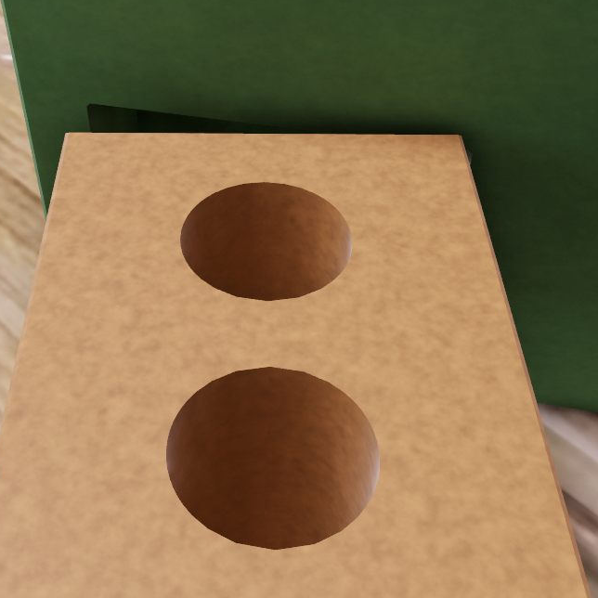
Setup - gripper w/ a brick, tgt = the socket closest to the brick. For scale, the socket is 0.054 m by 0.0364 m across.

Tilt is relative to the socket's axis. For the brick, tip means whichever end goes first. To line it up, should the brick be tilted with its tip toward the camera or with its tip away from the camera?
Tilt it 8° with its tip toward the camera.
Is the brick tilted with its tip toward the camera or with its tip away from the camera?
It's tilted 8° with its tip away from the camera.
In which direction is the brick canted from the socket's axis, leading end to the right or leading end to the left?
Left
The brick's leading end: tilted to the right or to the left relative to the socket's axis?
Left
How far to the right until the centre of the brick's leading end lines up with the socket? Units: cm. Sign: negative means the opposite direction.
0.12
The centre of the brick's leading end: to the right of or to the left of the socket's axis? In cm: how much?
Left, 0.12 cm
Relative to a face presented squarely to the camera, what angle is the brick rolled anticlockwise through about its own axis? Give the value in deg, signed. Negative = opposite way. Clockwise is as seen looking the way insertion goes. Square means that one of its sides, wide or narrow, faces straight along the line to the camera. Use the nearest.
-2
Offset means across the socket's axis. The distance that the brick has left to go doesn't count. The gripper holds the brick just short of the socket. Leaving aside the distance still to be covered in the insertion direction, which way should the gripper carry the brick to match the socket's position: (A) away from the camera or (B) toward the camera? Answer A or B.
A
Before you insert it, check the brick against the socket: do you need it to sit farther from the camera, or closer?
Farther
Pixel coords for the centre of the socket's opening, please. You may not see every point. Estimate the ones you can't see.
[271, 213]
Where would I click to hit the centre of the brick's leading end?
[260, 227]
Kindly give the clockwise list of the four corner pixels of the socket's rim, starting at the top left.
[86, 102], [473, 151], [438, 313], [109, 264]
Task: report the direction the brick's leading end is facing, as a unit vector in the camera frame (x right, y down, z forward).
[0.02, -0.60, 0.80]
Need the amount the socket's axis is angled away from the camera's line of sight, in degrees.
49°
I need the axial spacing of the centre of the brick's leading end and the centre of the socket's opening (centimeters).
0.81 cm
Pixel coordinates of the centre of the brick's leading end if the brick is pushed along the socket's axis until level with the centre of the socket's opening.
[269, 186]
